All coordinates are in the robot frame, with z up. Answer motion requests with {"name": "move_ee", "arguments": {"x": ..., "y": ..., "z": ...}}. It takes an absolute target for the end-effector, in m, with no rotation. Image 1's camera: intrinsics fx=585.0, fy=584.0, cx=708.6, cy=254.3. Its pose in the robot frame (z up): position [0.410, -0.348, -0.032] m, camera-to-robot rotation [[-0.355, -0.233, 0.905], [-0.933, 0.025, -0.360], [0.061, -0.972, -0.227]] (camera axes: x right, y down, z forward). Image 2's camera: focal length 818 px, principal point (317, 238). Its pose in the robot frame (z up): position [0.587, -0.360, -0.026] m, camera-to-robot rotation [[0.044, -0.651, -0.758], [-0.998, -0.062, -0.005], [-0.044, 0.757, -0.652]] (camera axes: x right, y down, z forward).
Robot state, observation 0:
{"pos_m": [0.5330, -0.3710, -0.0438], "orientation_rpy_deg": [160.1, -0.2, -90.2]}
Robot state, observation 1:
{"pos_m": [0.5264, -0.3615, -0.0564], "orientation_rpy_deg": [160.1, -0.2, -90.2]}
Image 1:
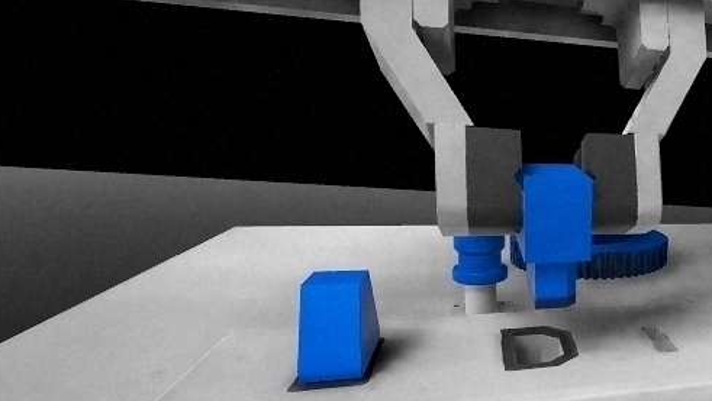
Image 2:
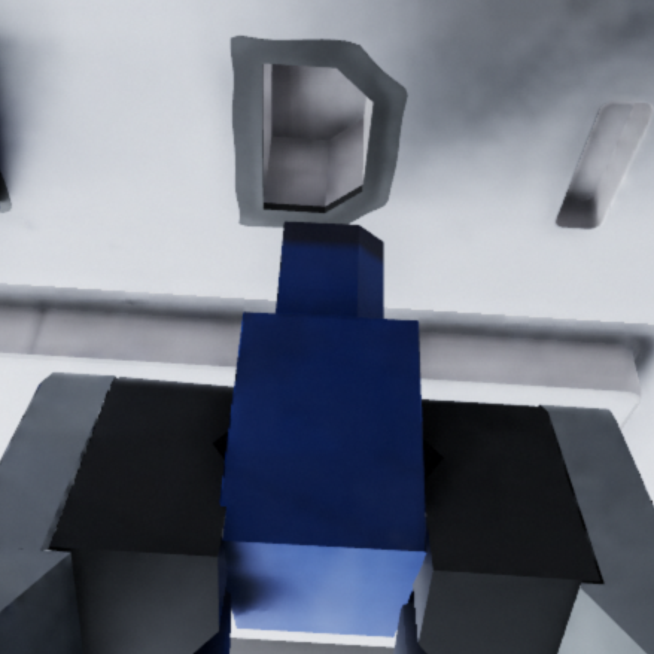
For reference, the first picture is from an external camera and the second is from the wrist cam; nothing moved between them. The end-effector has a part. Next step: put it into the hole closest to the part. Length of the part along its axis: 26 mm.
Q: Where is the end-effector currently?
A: [0.5264, -0.3615, -0.0564]
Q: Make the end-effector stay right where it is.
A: {"name": "move_ee", "arguments": {"x": 0.5264, "y": -0.3615, "z": -0.0564}}
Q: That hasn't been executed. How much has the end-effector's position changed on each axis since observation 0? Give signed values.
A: [-0.0066, 0.0095, -0.0126]
